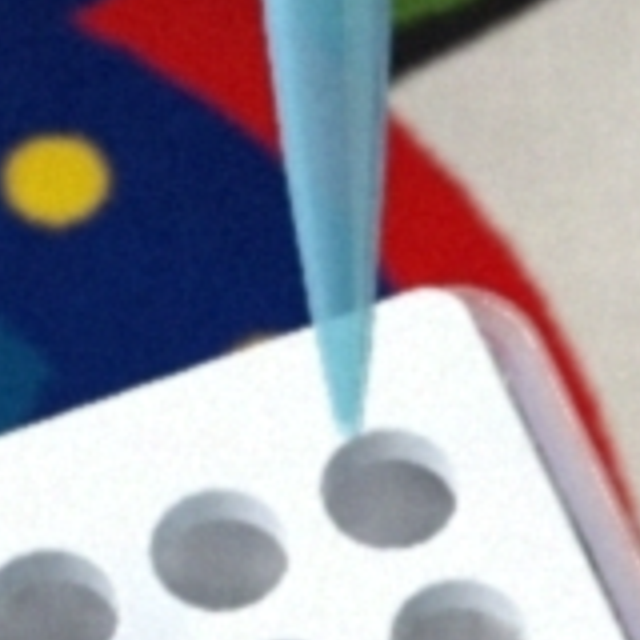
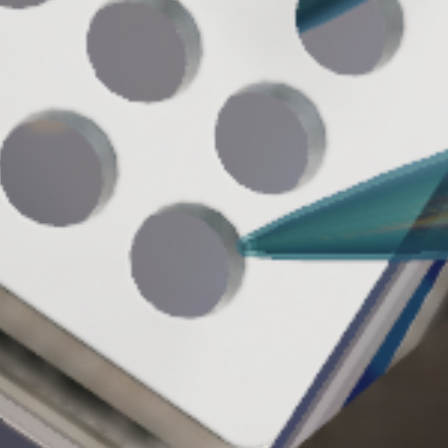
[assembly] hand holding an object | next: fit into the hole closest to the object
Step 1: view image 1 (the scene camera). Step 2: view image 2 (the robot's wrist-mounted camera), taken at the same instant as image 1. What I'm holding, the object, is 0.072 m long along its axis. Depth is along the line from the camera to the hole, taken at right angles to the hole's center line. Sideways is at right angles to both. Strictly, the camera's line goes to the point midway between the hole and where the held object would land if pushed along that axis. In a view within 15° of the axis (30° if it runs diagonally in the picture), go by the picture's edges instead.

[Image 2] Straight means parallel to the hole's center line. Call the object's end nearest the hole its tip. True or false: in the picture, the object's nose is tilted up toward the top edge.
True

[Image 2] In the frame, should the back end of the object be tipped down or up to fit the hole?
up

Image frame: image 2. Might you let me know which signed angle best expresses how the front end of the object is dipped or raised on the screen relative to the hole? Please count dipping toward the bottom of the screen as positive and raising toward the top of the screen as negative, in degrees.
-6°

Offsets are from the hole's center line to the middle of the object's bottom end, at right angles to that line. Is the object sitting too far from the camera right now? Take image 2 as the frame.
Yes

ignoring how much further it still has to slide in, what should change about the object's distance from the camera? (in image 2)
make it closer

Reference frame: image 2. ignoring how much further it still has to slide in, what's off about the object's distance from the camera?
it's too far

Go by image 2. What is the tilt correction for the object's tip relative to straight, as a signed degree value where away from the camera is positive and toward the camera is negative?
+2°

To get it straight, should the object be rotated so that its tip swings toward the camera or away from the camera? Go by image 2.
Away from the camera

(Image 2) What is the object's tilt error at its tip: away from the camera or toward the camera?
The tip is off by 2° toward the camera.
